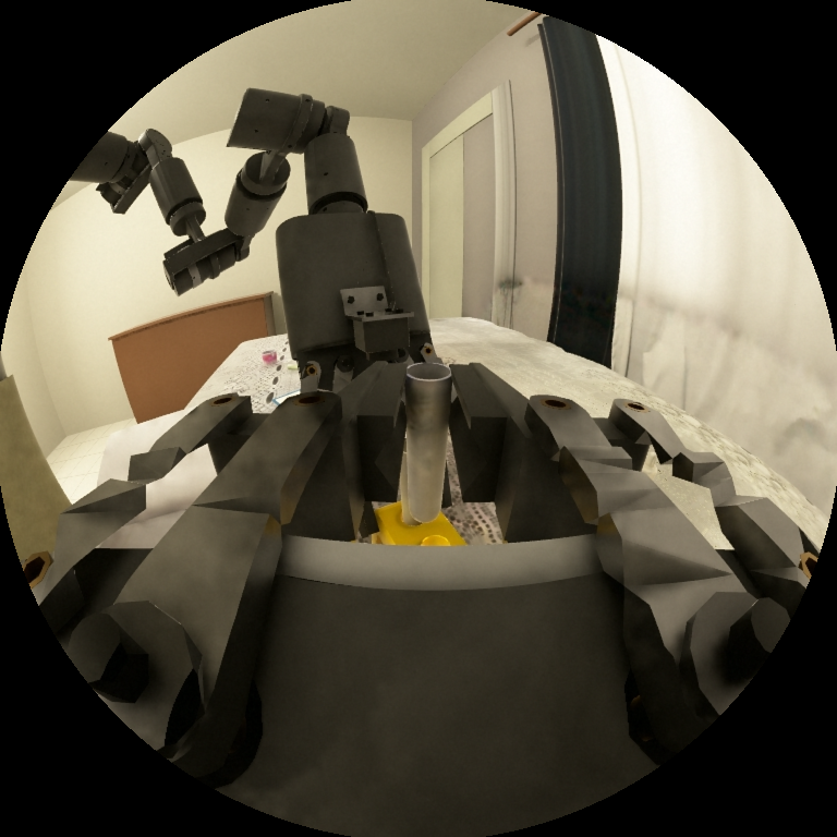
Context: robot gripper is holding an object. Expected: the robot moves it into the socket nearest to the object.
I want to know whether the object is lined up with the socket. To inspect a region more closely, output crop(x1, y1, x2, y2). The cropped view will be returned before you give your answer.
crop(310, 380, 520, 590)
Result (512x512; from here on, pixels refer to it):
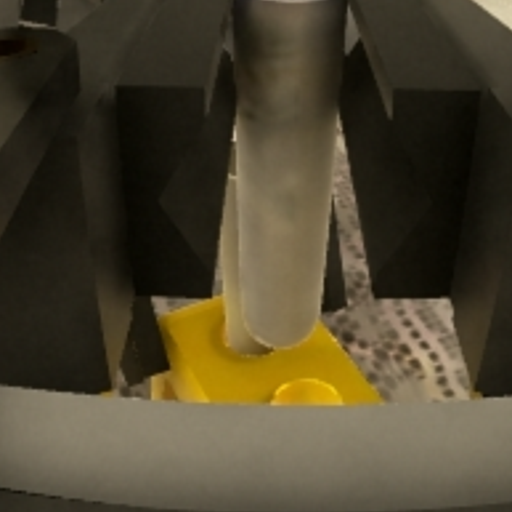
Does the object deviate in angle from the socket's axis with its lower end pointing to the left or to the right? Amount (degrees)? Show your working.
Lower end at (280, 327)
50 mm back along its center line: (286, 127)
If it were straight, that would be at (283, 118)
The difference has a component of 3.6 px to the right
At about 6.15 px/mm, that's 3.6 / 6.15 = 0.6 mm
Its top leans asin(0.6 / 50) = 1° that way, so its lower end points to the left
Answer: left, 1 deg
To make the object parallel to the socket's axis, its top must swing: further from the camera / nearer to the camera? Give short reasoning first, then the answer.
Lower end at (280, 327)
50 mm back along its center line: (286, 127)
If it were straight, that would be at (283, 118)
The difference has a component of 8.5 px nearer to the camera
At about 3.21 px/mm, that's 8.5 / 3.21 = 2.6 mm
Its top leans asin(2.6 / 50) = 3° that way, so its lower end points further from the camera
Answer: further
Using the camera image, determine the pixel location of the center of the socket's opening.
(307, 406)
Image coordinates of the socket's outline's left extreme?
(272, 405)
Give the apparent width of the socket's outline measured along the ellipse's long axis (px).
69 px
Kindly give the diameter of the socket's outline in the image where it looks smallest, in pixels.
54 px
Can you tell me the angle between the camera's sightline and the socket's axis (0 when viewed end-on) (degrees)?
36 deg
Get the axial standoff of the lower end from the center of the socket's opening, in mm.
27.7 mm
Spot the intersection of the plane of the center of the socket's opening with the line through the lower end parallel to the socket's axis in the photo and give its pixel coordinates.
(278, 406)
